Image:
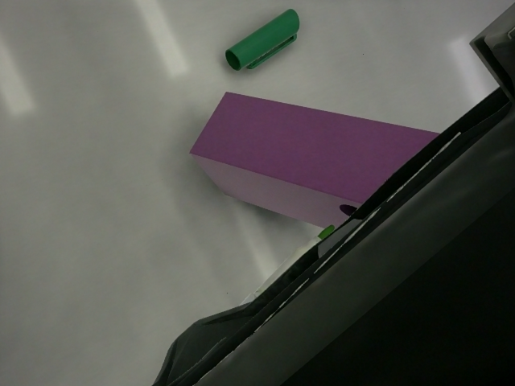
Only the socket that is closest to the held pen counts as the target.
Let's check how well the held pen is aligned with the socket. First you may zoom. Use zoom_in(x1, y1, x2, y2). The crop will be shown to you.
zoom_in(290, 170, 400, 280)
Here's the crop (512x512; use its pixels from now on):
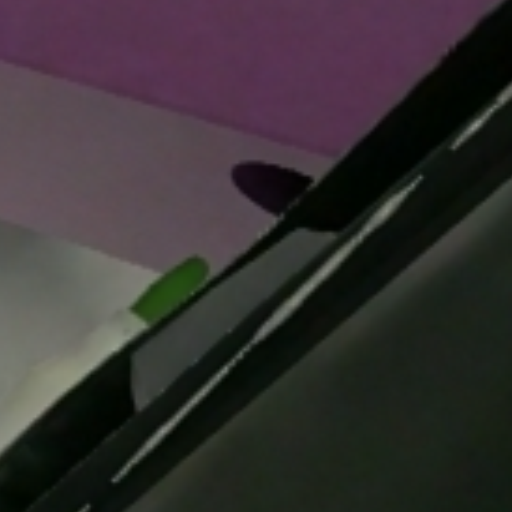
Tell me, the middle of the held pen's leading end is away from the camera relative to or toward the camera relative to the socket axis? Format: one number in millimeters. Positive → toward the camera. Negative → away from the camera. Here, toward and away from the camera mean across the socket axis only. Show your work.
Leading end at [204, 259], socket at [297, 199]
Gap along the axis ≈ 5.8 mm
Pushed straight in, it lands at [234, 193]
Its miss has a component of 19.7 px away from the camera
Scale that way ≈ 4.68 px/mm
Offset = 19.7 / 4.68 = 4.2 mm
Answer: -4.2
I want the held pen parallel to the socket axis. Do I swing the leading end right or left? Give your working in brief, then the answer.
Leading end at [204, 259]
10 mm back along its center line: [115, 356]
If it were straight, that would be at [149, 378]
The difference has a component of 39.8 px left
At about 13.93 px/mm, that's 39.8 / 13.93 = 2.9 mm
Its back end leans asin(2.9 / 10) = 17° that way, so its leading end points right
Answer: left
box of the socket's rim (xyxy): [230, 161, 367, 236]
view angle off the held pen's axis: 72°
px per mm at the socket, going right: 14.1
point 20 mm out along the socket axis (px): [187, 444]
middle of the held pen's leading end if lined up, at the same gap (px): [266, 268]
